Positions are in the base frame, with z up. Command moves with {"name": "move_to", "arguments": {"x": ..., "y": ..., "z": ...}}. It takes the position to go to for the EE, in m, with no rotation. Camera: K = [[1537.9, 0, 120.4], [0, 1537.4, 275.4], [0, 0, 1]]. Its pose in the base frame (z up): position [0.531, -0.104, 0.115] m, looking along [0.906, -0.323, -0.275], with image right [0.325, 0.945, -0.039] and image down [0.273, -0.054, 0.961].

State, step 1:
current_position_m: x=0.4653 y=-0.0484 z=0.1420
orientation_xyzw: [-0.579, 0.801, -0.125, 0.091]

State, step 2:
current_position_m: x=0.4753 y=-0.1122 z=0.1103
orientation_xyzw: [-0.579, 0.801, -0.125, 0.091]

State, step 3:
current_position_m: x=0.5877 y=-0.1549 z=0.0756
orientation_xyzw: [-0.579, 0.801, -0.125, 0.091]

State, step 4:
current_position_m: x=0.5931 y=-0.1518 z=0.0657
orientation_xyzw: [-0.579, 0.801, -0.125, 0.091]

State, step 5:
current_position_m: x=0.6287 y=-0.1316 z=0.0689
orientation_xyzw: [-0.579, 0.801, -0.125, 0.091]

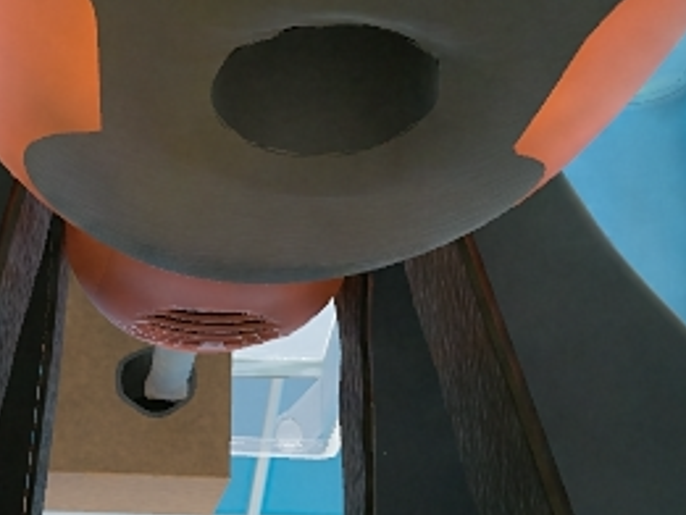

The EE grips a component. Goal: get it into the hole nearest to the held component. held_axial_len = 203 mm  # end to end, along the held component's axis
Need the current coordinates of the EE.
x=0.6287 y=-0.1316 z=0.0689
